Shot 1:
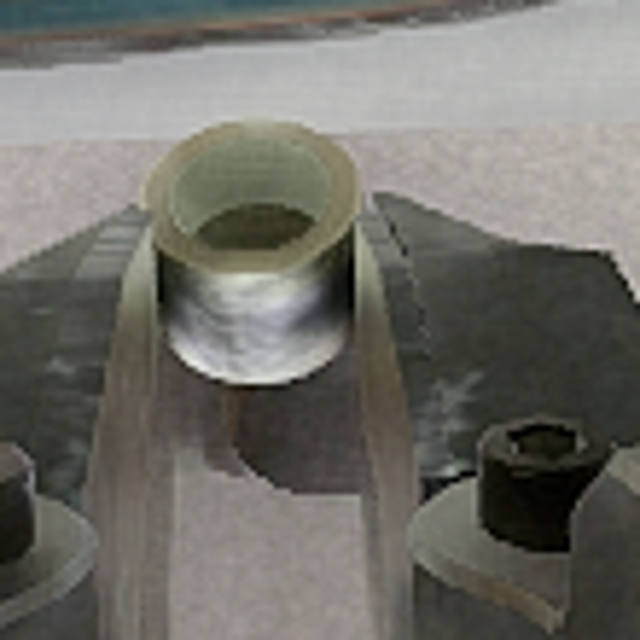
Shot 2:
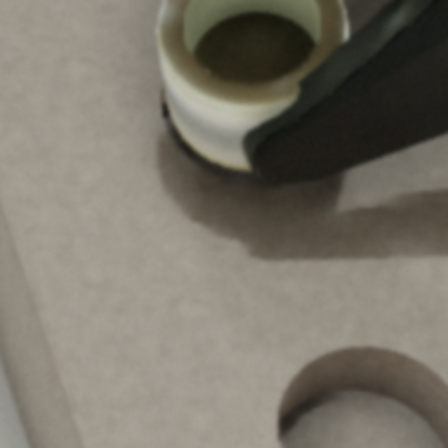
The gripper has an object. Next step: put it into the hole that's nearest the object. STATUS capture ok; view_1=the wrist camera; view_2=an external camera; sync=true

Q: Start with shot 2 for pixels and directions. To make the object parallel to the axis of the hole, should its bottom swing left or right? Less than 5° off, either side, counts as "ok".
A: Left
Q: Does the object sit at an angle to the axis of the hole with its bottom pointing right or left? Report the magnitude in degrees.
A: Right, 11°
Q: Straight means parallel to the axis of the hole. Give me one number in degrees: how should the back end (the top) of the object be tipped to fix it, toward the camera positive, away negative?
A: -4°
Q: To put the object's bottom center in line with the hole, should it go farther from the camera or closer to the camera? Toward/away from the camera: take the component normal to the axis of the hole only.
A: Farther
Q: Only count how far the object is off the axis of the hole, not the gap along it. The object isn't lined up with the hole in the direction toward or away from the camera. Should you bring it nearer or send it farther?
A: Farther
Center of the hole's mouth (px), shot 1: [330, 392]
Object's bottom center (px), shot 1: [263, 314]
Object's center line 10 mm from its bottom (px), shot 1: [252, 209]
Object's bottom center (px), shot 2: [259, 103]
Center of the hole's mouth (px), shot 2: [255, 105]
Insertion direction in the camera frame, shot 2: [-0.22, 0.47, 0.85]
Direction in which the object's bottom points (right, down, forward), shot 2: [-0.02, 0.45, 0.89]
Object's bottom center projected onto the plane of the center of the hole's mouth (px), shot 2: [246, 150]
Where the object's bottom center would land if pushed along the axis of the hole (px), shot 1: [275, 367]
